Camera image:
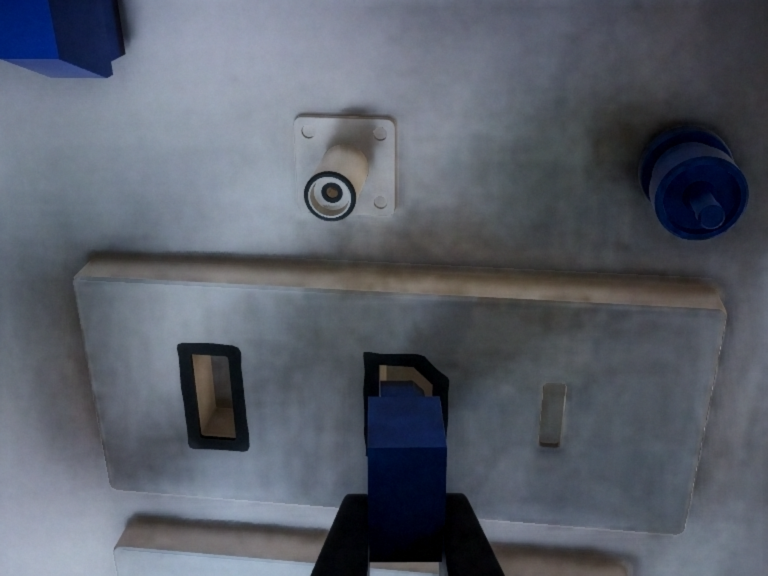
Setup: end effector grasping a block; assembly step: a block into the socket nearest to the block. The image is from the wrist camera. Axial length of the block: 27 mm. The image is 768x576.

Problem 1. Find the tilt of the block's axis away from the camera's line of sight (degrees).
29 degrees

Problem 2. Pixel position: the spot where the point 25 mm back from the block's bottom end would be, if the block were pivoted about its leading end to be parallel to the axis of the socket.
(385, 512)

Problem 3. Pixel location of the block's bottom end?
(401, 421)

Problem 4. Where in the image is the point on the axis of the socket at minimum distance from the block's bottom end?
(403, 420)

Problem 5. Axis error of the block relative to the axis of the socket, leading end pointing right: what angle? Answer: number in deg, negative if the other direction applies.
-6

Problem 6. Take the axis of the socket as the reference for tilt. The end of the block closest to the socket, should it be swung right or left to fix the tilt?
It should be swung right.

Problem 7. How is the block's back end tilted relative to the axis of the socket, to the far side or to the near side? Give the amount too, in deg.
Near side, 7 degrees

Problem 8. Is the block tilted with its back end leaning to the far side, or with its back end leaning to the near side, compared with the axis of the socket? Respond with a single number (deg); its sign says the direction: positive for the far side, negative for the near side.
-7

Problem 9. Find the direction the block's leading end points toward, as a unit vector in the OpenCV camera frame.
[-0.01, -0.35, 0.94]

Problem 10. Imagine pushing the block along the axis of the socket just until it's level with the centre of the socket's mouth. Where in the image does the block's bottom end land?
(404, 409)

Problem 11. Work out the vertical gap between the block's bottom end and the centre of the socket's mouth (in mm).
3.9 mm

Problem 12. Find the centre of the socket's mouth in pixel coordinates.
(405, 408)

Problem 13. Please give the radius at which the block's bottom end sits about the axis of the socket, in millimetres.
0.3 mm
